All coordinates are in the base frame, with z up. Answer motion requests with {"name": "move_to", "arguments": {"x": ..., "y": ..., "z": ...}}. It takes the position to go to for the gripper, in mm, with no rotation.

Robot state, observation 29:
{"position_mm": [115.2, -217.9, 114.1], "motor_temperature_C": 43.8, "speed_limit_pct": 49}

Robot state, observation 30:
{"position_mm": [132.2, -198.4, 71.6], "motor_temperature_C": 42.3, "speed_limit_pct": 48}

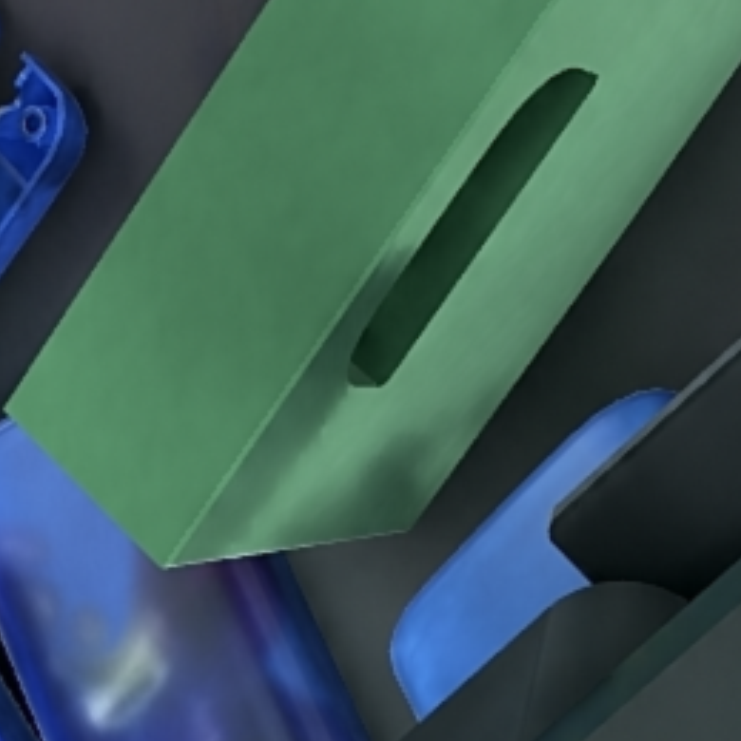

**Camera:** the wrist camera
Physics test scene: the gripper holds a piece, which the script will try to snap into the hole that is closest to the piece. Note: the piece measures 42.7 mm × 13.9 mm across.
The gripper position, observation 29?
[115.2, -217.9, 114.1]

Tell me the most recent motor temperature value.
42.3 C

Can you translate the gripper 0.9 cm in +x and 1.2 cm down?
{"name": "move_to", "arguments": {"x": 141.2, "y": -198.4, "z": 59.6}}
